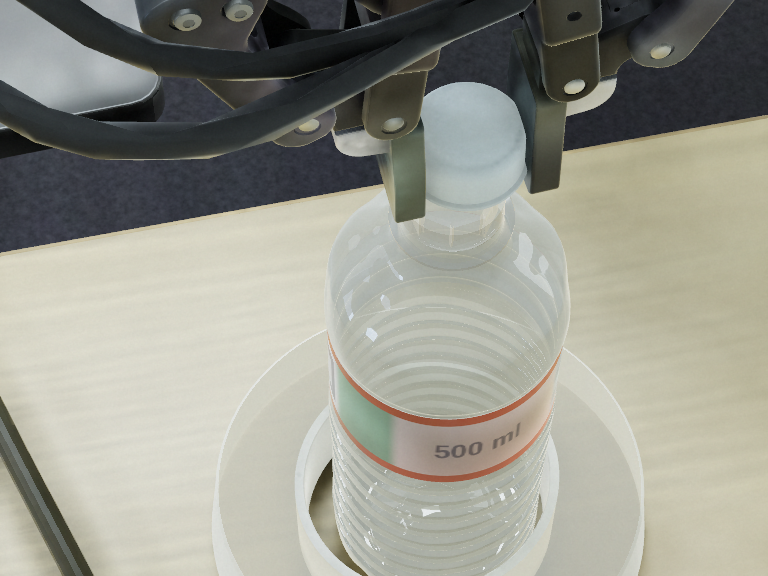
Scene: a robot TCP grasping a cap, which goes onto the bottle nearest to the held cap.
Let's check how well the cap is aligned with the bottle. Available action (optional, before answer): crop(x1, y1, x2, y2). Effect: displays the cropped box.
crop(290, 50, 540, 300)
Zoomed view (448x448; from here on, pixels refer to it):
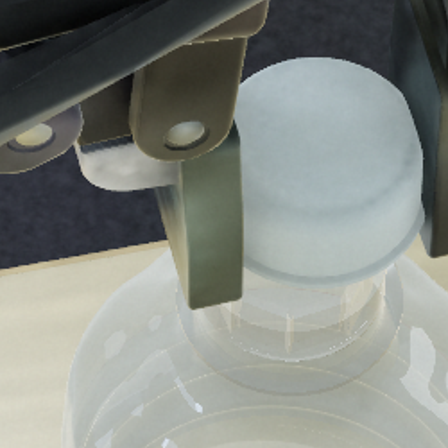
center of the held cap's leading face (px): (315, 192)
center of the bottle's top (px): (292, 249)
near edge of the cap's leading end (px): (309, 290)
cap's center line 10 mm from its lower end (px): (317, 150)
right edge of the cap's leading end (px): (428, 199)
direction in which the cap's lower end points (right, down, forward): [0.01, 0.48, 0.88]
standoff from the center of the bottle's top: 16 mm
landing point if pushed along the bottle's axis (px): (310, 262)
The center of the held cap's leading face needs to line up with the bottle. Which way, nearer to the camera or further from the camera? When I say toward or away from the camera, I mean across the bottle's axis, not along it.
further
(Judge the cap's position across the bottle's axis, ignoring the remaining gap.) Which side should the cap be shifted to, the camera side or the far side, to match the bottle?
The far side, 2 mm.
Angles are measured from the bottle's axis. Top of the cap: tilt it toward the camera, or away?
Away
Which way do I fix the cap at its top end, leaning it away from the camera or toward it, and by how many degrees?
Away from the camera, 2°
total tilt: 2°
